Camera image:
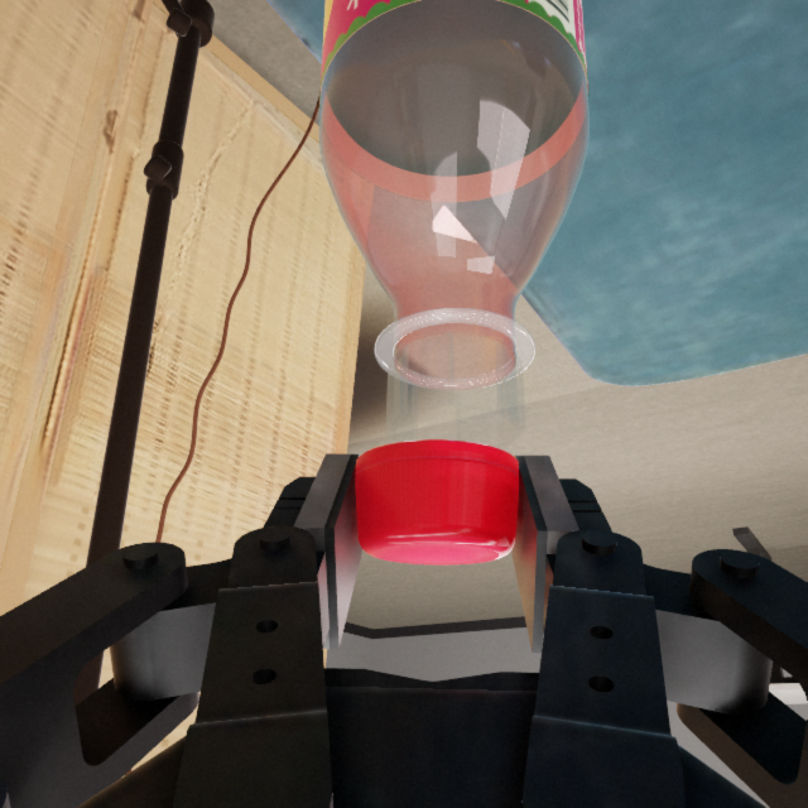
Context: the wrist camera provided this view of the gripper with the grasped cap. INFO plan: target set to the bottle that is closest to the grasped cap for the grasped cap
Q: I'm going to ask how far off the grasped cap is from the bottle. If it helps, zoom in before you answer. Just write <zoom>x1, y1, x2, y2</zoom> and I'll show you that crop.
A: <zoom>280, 300, 590, 610</zoom>
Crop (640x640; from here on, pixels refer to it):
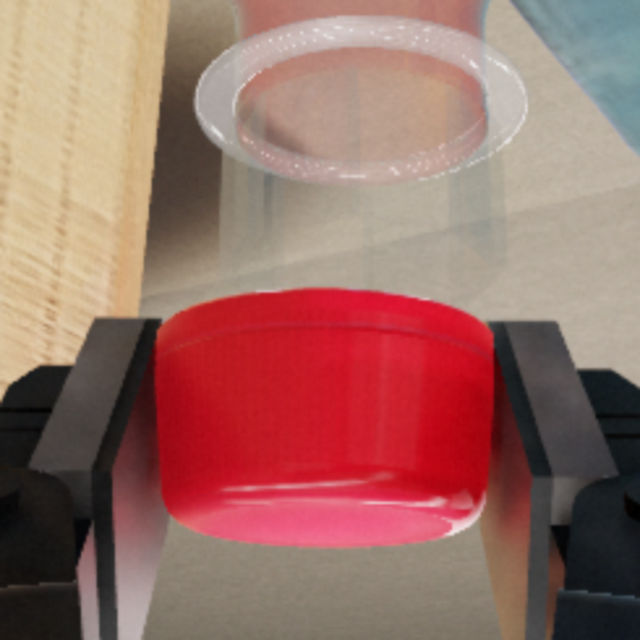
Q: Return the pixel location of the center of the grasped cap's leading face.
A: (324, 337)
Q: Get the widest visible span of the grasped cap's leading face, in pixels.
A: 337 px
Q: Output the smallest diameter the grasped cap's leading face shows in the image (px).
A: 93 px
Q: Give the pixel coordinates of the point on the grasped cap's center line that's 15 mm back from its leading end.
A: (323, 495)
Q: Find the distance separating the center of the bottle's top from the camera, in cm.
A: 14.8 cm
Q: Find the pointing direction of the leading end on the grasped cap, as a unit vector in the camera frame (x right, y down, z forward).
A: [0.02, -0.94, 0.35]
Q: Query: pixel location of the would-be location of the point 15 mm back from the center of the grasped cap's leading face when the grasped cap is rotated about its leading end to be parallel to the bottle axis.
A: (323, 492)
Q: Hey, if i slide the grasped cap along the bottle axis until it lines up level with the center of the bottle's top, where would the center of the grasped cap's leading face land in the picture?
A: (324, 300)
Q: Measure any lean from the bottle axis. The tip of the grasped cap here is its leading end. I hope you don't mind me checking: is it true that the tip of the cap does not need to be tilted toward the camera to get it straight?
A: Yes
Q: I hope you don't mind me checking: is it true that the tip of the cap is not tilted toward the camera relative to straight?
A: No
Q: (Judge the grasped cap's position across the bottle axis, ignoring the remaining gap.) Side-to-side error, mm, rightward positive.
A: -4 mm
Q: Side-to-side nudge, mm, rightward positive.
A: 4 mm
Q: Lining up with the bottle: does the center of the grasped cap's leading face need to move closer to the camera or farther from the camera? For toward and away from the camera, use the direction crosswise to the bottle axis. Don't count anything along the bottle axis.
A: Closer
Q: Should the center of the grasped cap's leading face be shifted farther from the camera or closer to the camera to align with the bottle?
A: Closer
